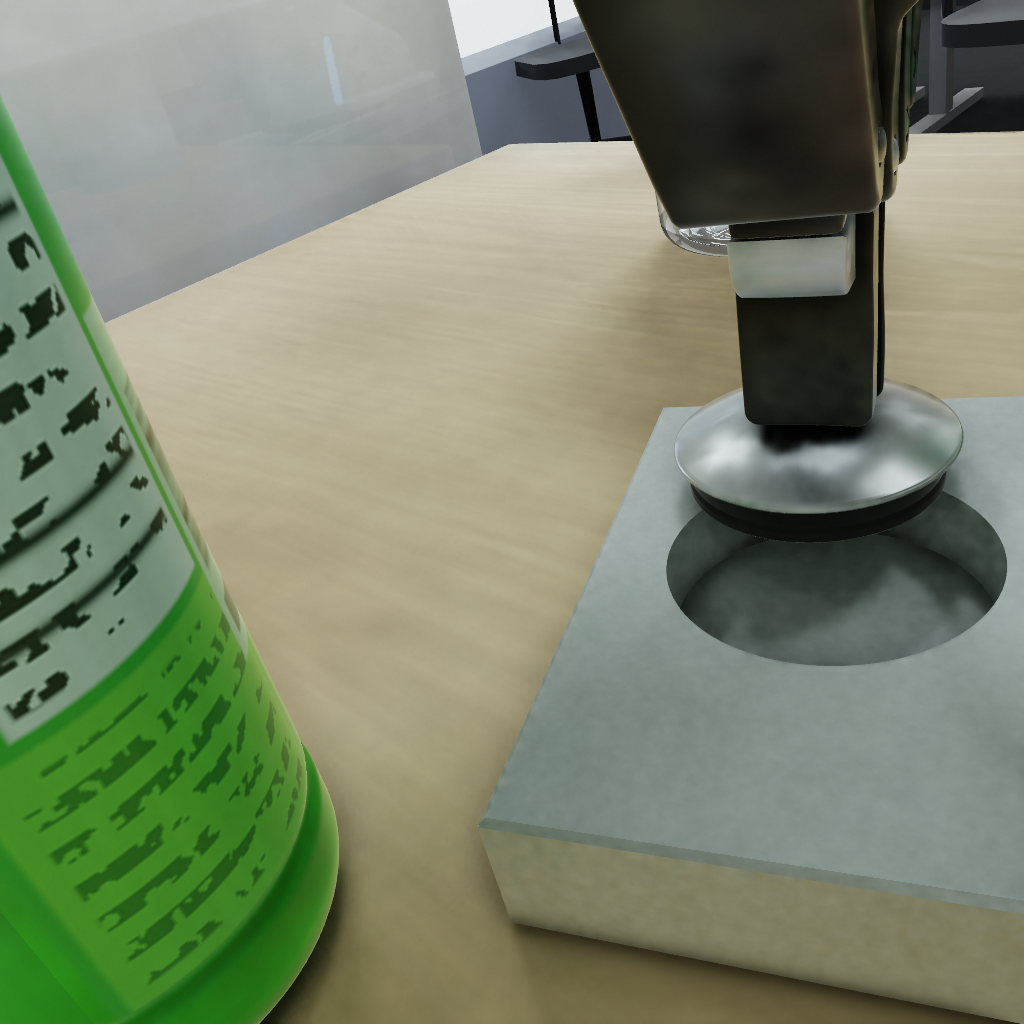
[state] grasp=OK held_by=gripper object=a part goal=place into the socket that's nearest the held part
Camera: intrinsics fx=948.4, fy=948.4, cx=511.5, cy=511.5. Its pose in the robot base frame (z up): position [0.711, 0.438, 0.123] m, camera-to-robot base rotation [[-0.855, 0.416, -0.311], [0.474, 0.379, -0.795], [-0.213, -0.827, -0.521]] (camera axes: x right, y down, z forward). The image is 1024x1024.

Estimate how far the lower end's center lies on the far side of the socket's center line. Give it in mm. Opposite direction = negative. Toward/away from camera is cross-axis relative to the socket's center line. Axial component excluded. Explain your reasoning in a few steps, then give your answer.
Lower end at [813, 473], socket at [827, 555]
Gap along the axis ≈ 1.5 mm
Pushed straight in, it lands at [813, 480]
Its miss has a component of 75.7 px away from the camera
Scale that way ≈ 3.14 px/mm
Offset = 75.7 / 3.14 = 24.1 mm
Answer: 24.1
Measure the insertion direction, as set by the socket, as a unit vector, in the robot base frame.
[0.00, 0.00, -1.00]
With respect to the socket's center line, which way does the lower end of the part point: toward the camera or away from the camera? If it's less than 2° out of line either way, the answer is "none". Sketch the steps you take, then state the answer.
If it were straight, the part would be seen about 58° from end-on
It's seen about 59° from end-on
Its upper end leans 59 - 58 = 1° away from the camera, so its lower end points toward the camera
Answer: none
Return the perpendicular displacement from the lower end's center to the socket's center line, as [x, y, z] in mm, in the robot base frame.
[15.1, 18.9, 0.0]
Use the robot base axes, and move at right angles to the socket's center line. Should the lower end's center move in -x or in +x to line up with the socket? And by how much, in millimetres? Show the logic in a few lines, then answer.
Move right ≈ 1.6 mm, along [-0.74, 0.68, 0.00]
Move away from the camera ≈ -24.1 mm, along [-0.68, -0.74, 0.00]
x: 1.6 × -0.74 + -24.1 × -0.68 = 15.2 mm
Answer: 15.2 mm +x
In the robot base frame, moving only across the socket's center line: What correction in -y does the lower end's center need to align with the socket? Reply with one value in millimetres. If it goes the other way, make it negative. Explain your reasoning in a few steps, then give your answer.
Move right ≈ 1.6 mm, along [-0.74, 0.68, 0.00]
Move away from the camera ≈ -24.1 mm, along [-0.68, -0.74, 0.00]
y: 1.6 × 0.68 + -24.1 × -0.74 = 18.9 mm
Answer: -18.9
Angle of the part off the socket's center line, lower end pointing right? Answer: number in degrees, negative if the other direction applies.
-1
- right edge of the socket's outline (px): [1004, 549]
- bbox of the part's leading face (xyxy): [690, 415, 946, 543]
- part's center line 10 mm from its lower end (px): [811, 427]
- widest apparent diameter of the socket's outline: 341 px
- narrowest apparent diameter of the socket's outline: 194 px
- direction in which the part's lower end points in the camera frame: [0.20, 0.83, 0.52]
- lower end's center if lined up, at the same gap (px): [826, 548]
